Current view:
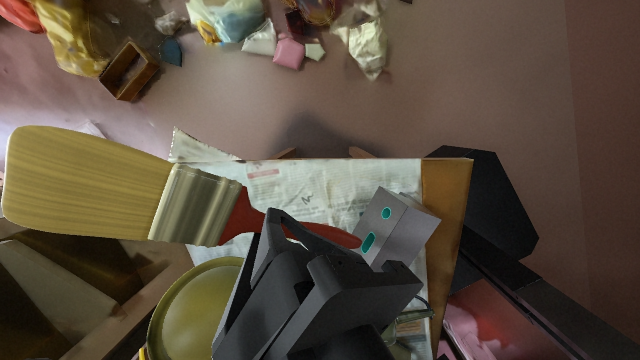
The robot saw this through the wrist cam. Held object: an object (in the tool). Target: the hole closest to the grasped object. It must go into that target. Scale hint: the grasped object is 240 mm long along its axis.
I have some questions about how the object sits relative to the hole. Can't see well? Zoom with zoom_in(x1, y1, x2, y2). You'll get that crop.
zoom_in(310, 190, 410, 290)
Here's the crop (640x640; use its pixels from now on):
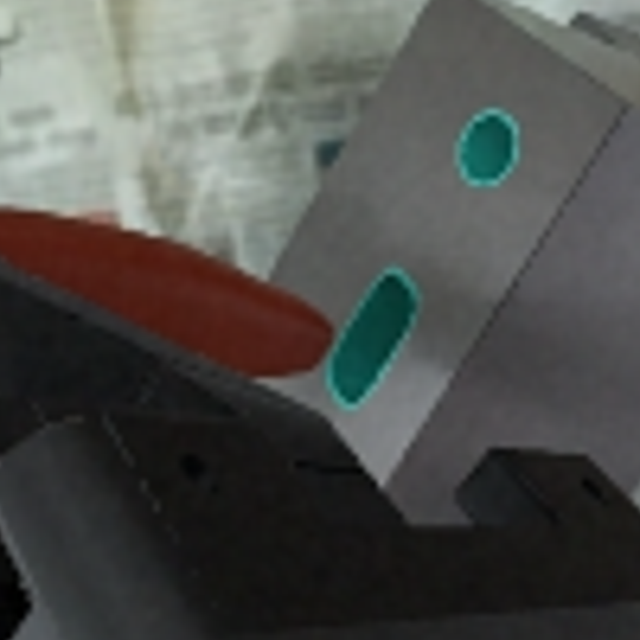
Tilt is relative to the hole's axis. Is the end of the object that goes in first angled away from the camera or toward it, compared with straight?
away
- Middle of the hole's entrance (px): (371,338)
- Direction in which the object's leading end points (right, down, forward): [0.81, 0.32, 0.50]
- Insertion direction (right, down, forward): [0.86, 0.33, 0.38]
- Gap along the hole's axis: 7.9 mm
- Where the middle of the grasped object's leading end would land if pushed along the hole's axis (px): (361,354)
